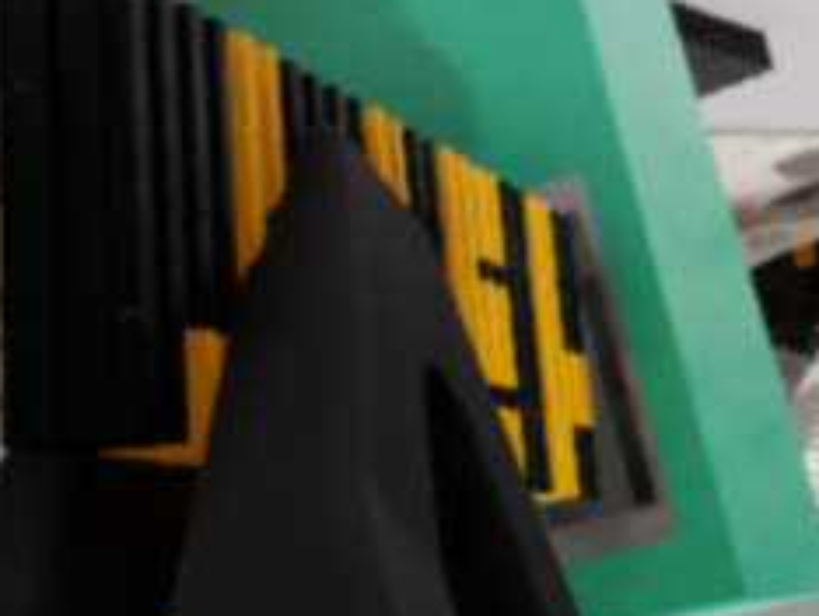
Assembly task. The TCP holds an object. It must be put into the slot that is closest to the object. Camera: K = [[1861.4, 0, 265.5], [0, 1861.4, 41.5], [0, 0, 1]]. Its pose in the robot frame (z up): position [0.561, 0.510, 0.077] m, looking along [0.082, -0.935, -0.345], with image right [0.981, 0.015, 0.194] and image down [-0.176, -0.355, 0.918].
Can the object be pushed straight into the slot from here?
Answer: No. Turn the object 9° counterclockwise, as seen from its back end. Then push it straight in.
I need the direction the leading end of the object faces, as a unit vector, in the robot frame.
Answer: [0.45, -0.89, 0.02]
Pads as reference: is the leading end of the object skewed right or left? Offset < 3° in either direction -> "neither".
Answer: neither
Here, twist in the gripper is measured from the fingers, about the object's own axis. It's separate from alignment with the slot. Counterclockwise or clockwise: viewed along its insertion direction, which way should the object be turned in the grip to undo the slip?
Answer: It should be turned counterclockwise in the grip.
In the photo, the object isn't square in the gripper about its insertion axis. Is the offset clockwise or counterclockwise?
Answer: Clockwise
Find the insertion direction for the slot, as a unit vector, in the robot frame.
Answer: [0.45, -0.89, 0.00]
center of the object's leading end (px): [550, 362]
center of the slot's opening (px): [564, 366]
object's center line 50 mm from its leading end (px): [297, 277]
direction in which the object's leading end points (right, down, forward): [0.44, 0.25, 0.86]
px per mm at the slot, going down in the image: 11.8
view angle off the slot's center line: 17°
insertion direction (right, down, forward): [0.43, 0.24, 0.87]
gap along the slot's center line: 0.0038 m
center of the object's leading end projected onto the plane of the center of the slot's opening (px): [563, 366]
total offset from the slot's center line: 0.0001 m
